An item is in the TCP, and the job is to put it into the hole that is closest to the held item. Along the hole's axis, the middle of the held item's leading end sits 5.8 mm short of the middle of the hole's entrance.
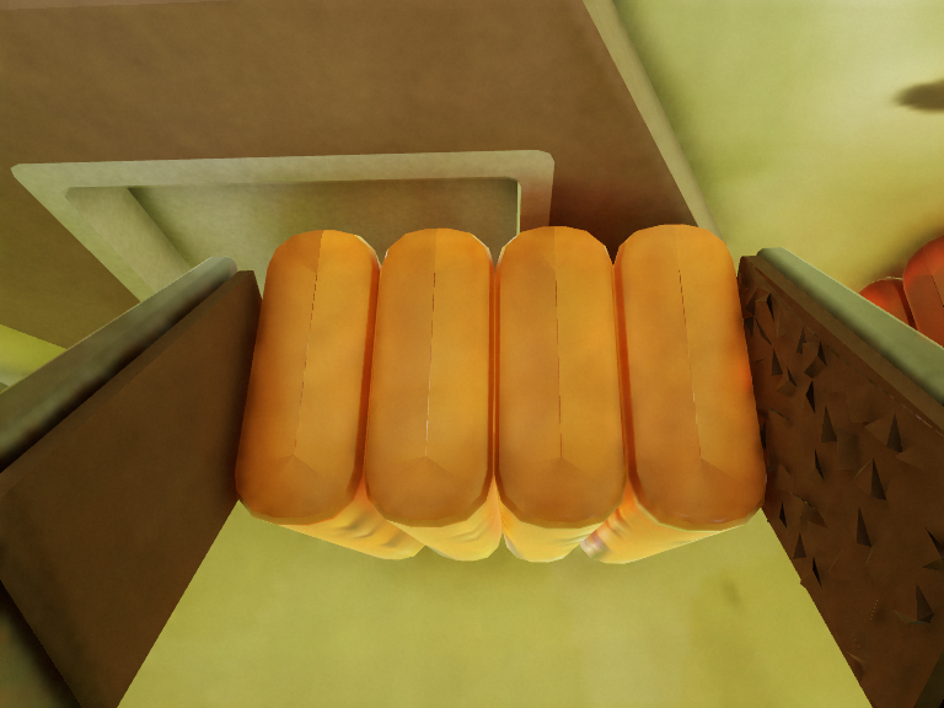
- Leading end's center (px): (500, 326)
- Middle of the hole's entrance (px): (344, 312)
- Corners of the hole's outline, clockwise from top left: (55, 187), (521, 175), (515, 385), (245, 387)
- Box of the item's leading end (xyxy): [284, 218, 715, 385]
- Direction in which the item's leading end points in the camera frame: [0.02, -0.93, 0.37]
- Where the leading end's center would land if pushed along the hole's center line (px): (500, 299)
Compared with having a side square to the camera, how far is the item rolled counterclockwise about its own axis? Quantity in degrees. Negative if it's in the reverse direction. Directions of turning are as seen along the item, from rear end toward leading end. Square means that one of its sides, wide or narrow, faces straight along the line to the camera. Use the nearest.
1
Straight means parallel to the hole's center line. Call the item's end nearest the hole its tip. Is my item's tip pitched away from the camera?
No.
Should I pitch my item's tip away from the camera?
Yes.
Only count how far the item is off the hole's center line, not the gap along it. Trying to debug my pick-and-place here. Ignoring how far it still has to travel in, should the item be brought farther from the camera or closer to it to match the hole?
Farther
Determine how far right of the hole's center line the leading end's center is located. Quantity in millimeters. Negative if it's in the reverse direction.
30.1
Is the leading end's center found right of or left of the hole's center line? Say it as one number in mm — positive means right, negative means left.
30.1
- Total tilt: 5 deg
